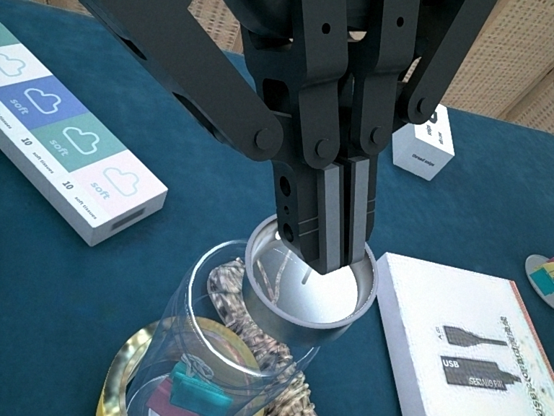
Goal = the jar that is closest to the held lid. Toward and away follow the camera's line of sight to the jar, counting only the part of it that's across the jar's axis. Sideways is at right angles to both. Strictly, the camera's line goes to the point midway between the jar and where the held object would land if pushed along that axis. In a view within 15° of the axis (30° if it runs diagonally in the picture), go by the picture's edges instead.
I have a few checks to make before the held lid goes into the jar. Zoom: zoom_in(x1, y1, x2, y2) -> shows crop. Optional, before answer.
zoom_in(120, 136, 400, 416)
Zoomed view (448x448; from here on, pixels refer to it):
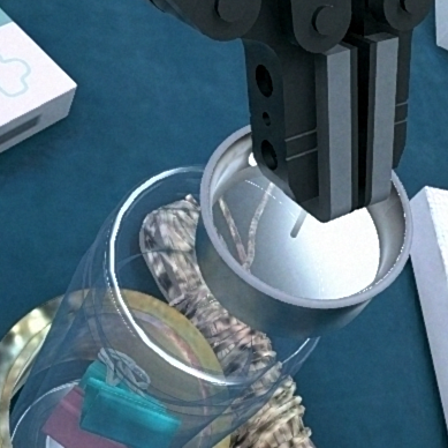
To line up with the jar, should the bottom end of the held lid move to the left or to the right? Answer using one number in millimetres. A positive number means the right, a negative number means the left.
-9.8
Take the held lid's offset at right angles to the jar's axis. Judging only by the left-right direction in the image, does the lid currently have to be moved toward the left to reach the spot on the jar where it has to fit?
Yes
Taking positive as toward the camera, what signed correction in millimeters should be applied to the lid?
+11.0 mm
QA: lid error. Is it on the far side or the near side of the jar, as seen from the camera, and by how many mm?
Far side, 11.0 mm
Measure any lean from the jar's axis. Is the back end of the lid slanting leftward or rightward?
It slants leftward.
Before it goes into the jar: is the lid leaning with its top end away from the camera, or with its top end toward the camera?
toward
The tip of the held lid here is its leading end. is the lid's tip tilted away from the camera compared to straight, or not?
yes
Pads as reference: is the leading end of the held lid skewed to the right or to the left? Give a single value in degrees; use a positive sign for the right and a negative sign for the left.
0
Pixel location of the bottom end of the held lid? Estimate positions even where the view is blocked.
(287, 247)
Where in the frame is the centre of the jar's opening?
(223, 263)
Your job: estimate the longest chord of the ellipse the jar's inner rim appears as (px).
217 px
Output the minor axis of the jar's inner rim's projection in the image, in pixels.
182 px
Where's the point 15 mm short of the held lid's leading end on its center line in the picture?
(301, 217)
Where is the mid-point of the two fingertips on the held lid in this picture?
(329, 166)
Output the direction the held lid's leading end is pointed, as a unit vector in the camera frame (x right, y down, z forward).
[-0.19, 0.63, 0.76]
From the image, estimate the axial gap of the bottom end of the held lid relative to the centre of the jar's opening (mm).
7.9 mm
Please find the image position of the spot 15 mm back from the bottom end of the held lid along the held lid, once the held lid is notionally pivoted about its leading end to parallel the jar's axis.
(313, 218)
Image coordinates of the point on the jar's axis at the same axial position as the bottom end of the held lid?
(234, 249)
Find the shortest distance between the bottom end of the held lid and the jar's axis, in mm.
14.7 mm
